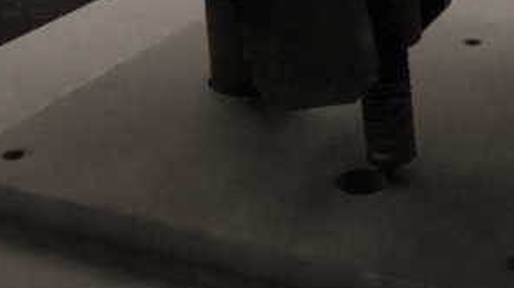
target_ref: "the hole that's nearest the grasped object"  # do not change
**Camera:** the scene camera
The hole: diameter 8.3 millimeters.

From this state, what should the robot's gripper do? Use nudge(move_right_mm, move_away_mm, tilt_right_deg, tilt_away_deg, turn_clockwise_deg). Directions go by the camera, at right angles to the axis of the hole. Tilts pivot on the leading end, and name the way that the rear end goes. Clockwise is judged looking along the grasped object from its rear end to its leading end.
nudge(-5.0, -2.8, 6, -2, 0)
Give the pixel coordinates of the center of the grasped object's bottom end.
(391, 157)
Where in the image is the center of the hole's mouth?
(361, 181)
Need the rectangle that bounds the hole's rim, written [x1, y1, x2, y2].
[335, 169, 386, 194]
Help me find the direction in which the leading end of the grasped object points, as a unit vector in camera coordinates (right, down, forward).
[0.12, 0.90, 0.41]
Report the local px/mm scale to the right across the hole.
6.1
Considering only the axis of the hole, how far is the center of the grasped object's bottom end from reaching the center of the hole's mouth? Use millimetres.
3 mm
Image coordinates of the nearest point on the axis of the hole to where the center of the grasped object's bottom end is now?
(361, 165)
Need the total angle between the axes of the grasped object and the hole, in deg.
6
